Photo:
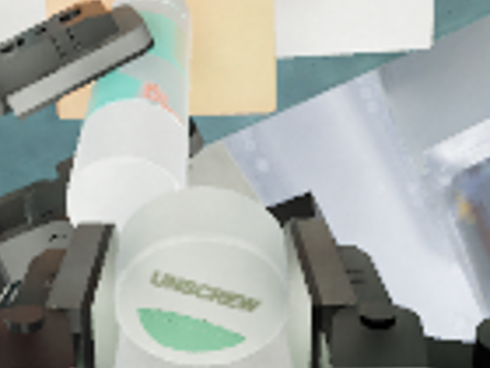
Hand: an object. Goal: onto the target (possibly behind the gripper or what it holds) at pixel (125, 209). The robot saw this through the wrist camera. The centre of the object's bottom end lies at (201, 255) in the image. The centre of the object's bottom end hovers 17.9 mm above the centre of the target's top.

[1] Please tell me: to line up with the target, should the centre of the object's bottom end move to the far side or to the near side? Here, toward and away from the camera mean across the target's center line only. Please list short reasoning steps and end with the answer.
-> Leading end at (201, 255), target at (125, 209)
Gap along the axis ≈ 17.9 mm
Pushed straight on, it lands at (202, 200)
Its miss has a component of 14.8 px to the near side
Scale that way ≈ 4.02 px/mm
Offset = 14.8 / 4.02 = 3.7 mm
Answer: far side
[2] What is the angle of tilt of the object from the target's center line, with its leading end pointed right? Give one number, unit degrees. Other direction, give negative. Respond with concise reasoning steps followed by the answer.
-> Leading end at (201, 255)
10 mm back along its center line: (201, 291)
If it were straight, that would be at (201, 291)
The difference has a component of 0.8 px right
At about 5.69 px/mm, that's 0.8 / 5.69 = 0.1 mm
Its back end leans asin(0.1 / 10) = 1° that way, so its leading end points left
Answer: -1
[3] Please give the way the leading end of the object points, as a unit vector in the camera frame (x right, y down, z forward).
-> [-0.04, -0.45, 0.89]
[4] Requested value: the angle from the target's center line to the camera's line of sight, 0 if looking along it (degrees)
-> 36
